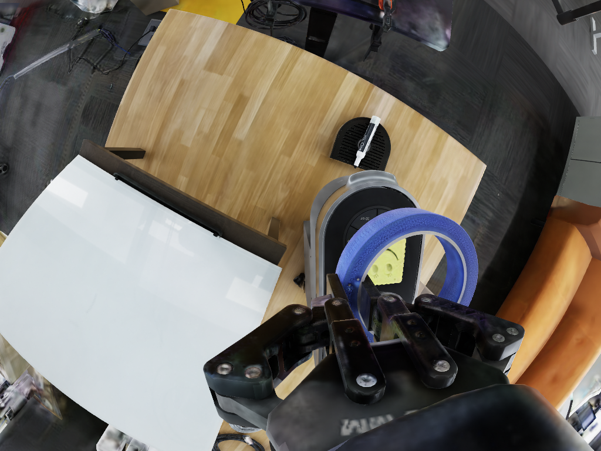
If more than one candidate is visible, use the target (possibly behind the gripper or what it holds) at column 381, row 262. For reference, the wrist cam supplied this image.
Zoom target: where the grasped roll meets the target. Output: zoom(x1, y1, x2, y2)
zoom(350, 130, 570, 350)
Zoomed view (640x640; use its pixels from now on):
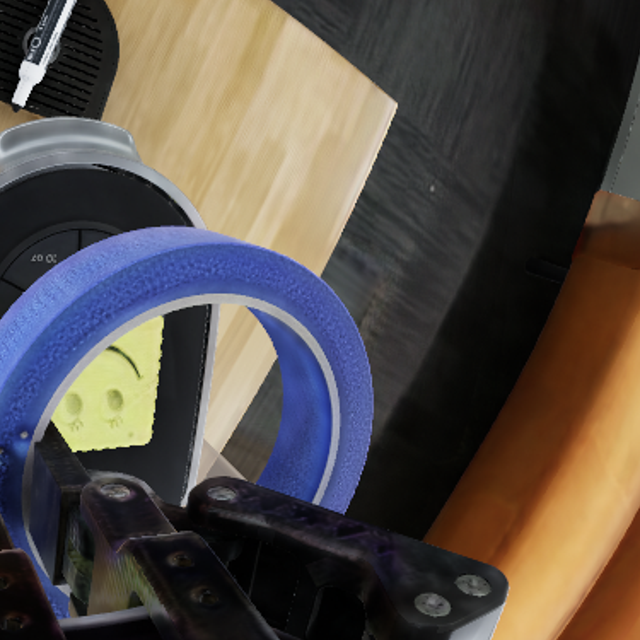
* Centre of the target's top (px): (92, 387)
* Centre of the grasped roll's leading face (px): (154, 430)
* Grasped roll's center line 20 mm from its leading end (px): (186, 463)
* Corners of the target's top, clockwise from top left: (22, 320), (166, 312), (151, 445), (16, 459)
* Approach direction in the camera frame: [-0.04, -0.25, 0.97]
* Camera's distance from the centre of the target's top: 26.4 cm
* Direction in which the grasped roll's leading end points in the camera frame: [-0.02, -0.20, 0.98]
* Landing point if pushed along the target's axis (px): (73, 342)
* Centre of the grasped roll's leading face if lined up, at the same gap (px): (174, 484)
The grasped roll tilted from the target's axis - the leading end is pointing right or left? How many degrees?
Right, 1°
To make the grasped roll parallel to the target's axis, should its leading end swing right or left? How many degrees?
Left, 1°
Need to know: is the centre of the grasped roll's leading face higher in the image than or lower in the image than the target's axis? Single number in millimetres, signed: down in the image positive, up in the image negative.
-16
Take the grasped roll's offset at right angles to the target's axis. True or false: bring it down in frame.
True
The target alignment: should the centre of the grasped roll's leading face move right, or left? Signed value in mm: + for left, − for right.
-8
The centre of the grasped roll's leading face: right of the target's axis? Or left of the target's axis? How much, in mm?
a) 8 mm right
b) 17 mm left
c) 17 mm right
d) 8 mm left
d
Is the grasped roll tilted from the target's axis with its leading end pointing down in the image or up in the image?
Down
